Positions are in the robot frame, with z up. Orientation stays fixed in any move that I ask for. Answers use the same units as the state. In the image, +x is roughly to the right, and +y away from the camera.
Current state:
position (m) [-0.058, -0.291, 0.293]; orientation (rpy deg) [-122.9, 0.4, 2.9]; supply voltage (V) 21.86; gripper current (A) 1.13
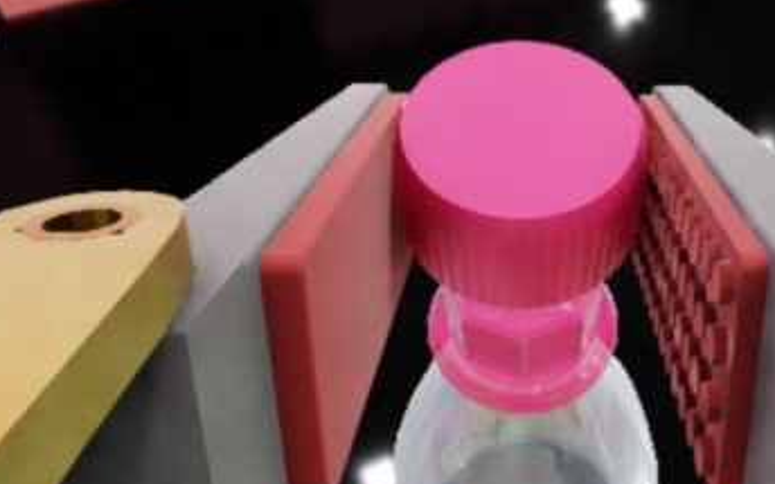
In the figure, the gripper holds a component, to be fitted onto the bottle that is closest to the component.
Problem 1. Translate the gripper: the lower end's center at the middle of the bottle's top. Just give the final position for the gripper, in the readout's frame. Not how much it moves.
[-0.058, -0.287, 0.273]
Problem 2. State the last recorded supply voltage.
21.86 V
